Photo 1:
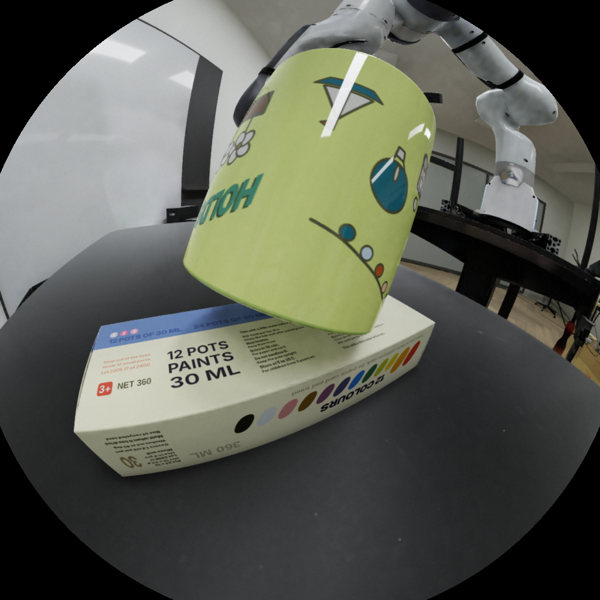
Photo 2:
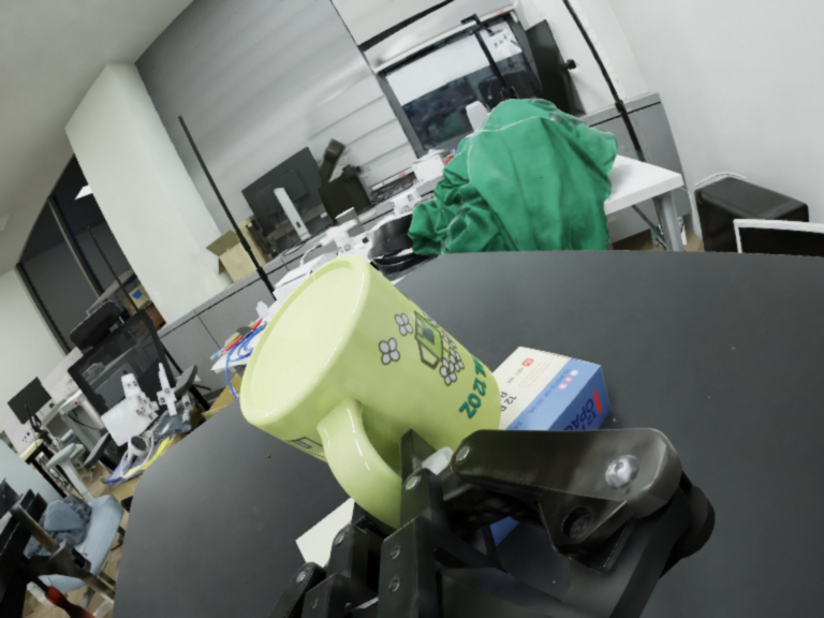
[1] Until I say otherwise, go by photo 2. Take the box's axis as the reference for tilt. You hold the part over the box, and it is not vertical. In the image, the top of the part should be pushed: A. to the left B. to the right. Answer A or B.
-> B
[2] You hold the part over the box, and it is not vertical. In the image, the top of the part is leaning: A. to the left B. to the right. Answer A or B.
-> A
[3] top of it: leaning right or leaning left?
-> left
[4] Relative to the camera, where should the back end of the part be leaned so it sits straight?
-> Away from the camera
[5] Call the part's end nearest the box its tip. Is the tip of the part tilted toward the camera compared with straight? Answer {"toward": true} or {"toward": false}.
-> {"toward": false}
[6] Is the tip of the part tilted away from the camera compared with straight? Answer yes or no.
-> yes
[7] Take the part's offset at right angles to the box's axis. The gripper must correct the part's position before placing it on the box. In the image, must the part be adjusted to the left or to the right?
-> To the left
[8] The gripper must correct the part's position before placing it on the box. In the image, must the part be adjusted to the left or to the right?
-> To the left
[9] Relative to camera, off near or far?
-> Far
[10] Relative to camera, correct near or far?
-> Near
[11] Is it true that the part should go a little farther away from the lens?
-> No
